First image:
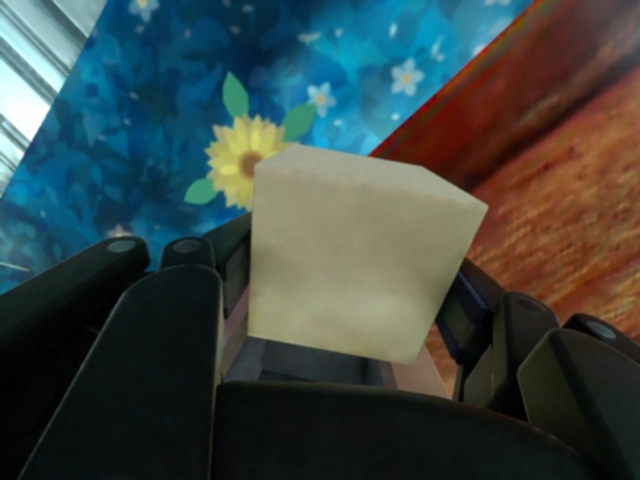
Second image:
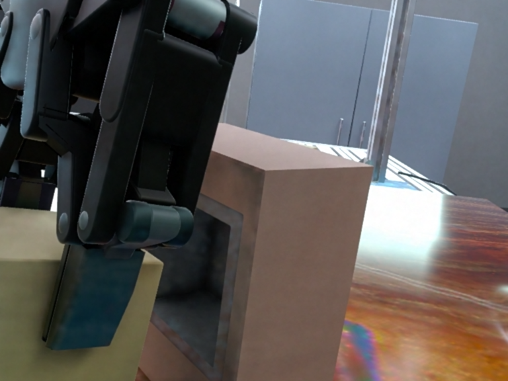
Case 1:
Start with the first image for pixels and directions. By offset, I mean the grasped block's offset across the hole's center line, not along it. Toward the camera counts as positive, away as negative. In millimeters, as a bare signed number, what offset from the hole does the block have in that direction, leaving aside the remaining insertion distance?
-11

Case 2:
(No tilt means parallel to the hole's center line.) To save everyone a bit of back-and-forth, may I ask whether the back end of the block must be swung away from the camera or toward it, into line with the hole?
Away

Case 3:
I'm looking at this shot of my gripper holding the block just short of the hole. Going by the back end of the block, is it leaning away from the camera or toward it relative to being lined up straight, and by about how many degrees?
Toward the camera, 10.6°

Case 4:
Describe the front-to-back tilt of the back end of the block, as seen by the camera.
Leaning toward the camera
